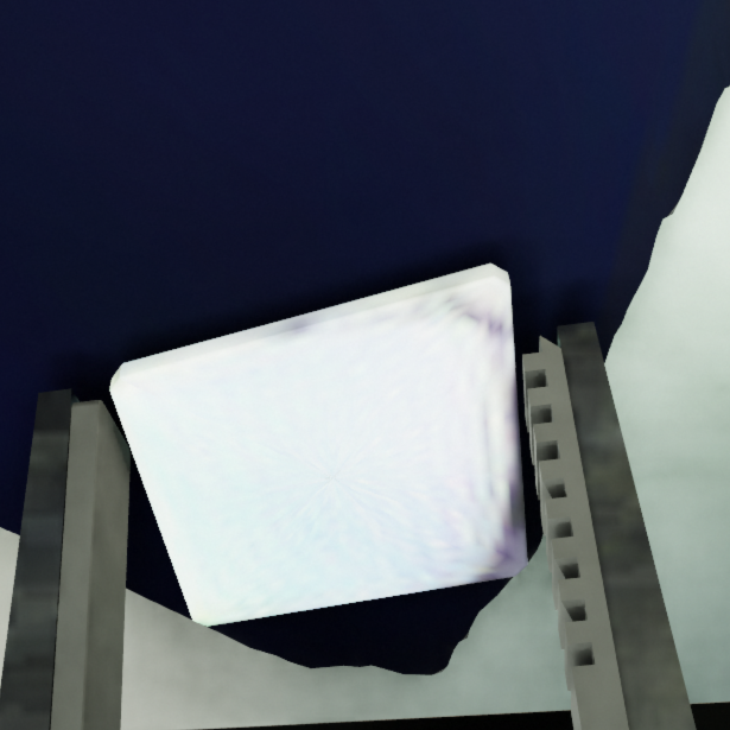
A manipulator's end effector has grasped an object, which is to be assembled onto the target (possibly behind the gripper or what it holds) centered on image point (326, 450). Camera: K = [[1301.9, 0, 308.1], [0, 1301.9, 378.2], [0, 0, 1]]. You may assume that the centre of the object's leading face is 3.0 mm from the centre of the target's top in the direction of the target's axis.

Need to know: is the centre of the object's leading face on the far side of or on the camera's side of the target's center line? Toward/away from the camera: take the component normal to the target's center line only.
camera's side
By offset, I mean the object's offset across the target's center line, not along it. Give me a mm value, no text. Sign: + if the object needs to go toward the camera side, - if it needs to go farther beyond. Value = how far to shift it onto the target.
-2.1
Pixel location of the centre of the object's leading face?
[334, 453]
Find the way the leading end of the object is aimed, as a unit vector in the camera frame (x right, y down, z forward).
[-0.01, -0.61, 0.80]
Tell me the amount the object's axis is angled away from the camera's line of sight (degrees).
40.6
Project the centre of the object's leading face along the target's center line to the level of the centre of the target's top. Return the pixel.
[334, 435]
